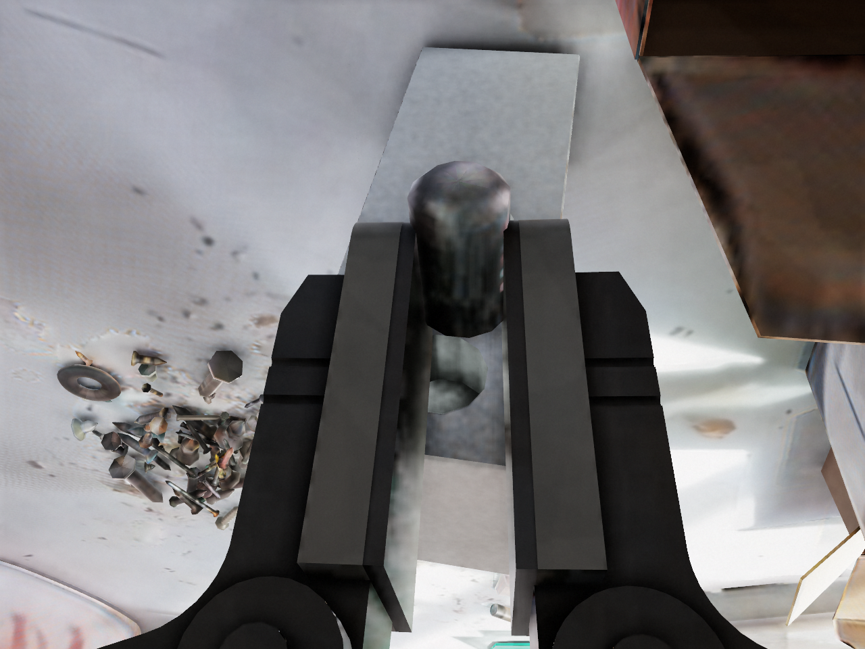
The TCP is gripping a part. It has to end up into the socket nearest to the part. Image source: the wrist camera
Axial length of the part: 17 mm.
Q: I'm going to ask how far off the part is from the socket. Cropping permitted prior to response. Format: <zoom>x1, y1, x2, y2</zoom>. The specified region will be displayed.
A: <zoom>340, 150, 660, 470</zoom>
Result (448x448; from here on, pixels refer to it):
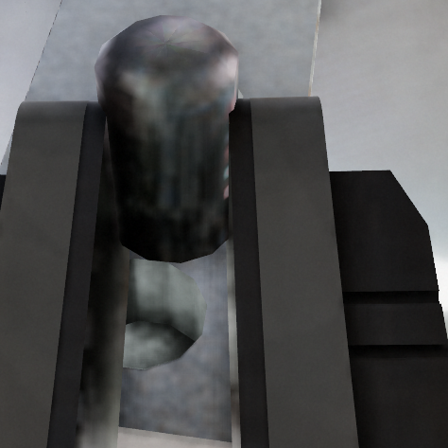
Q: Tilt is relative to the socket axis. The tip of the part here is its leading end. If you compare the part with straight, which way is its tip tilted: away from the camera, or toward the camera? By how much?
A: Toward the camera, 4 degrees
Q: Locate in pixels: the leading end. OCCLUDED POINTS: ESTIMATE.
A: [174, 217]
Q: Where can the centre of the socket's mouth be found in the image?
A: [138, 311]
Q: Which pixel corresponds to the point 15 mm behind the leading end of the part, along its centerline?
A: [166, 68]
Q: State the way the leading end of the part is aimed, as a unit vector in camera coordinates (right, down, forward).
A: [0.07, 0.69, 0.72]
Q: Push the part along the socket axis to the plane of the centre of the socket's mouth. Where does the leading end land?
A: [177, 309]
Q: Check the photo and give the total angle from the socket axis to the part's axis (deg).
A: 4°
